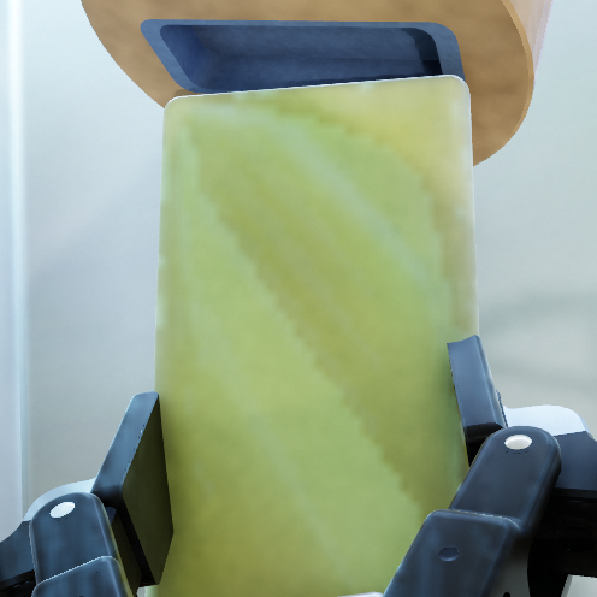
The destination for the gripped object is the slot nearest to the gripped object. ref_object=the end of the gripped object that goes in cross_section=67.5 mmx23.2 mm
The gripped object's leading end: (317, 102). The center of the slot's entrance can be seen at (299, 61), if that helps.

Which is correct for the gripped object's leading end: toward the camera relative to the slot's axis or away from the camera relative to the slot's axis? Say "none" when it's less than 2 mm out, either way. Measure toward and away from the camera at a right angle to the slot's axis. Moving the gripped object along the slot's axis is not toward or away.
Toward
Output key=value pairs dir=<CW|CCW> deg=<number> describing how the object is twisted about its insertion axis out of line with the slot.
dir=CW deg=9
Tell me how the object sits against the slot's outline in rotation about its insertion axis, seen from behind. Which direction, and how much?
Clockwise, 9 degrees
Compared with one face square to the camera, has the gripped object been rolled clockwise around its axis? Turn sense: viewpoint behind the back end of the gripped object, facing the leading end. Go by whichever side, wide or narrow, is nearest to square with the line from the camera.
No
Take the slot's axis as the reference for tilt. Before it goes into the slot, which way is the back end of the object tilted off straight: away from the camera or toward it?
The back end is tilted 4° away from the camera.
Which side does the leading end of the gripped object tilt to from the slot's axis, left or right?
Left
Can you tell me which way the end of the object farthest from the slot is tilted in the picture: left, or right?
Right
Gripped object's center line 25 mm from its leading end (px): (318, 207)
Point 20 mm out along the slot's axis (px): (275, 133)
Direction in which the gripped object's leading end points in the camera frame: [0.00, -0.98, 0.20]
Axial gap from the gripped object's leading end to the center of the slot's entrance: 11.5 mm
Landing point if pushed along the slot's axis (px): (331, 61)
